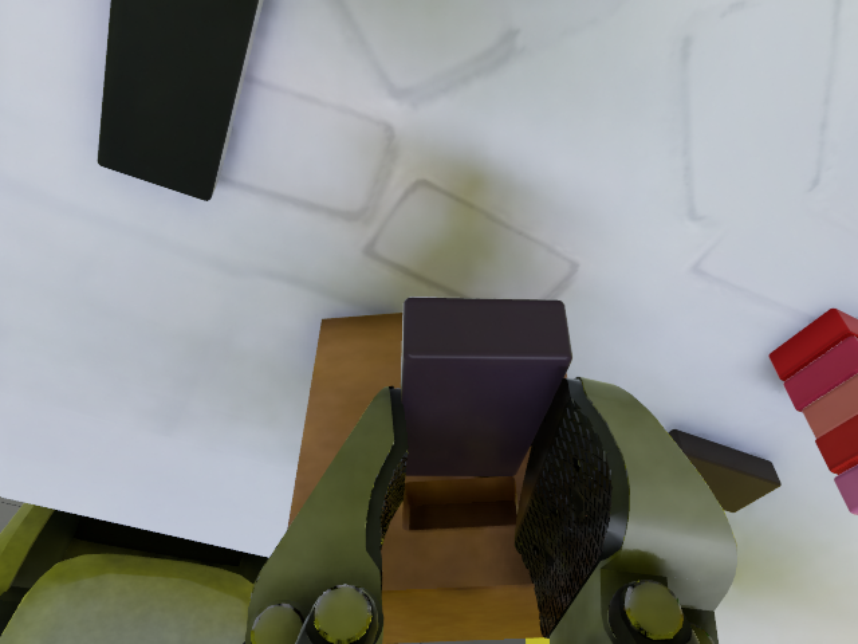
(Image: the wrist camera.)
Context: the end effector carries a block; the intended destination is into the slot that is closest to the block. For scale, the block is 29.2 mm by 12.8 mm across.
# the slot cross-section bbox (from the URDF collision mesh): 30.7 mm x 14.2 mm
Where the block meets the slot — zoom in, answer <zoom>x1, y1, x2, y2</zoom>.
<zoom>200, 110, 710, 620</zoom>
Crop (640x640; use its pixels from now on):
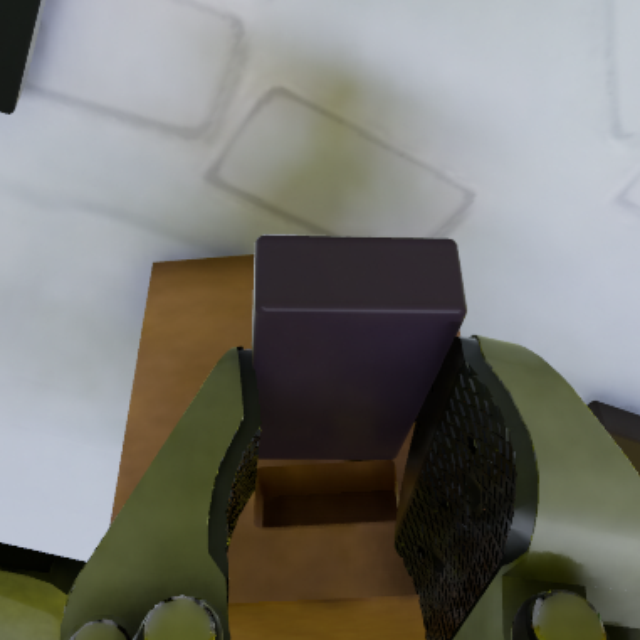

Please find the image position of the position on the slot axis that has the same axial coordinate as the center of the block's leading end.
[318, 447]

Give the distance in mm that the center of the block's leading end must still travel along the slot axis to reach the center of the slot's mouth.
18 mm

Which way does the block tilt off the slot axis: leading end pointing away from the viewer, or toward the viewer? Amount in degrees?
Away, 13 deg

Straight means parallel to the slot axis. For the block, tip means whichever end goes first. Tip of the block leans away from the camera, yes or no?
Yes

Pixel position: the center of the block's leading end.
[322, 430]

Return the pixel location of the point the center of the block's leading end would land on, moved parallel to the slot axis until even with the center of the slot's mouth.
[328, 476]

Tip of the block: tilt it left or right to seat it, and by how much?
Right by 8°

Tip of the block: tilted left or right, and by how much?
Left by 8°

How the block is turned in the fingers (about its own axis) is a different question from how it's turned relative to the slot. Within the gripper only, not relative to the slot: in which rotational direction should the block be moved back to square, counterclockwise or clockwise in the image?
Clockwise

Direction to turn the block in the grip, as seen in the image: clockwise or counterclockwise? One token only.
clockwise

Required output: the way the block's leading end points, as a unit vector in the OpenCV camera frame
[-0.05, 0.54, 0.84]

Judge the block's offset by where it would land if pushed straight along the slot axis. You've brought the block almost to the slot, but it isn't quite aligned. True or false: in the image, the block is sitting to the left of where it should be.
False

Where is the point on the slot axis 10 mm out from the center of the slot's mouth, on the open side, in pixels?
[322, 468]

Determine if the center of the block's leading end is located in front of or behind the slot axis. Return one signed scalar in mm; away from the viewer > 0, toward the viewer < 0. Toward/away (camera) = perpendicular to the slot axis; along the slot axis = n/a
4

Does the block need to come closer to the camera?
Yes.

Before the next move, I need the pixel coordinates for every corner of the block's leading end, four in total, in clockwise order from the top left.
[249, 400], [391, 401], [396, 462], [249, 461]

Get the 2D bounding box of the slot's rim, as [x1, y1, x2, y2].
[253, 459, 401, 528]

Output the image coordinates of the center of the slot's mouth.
[325, 493]
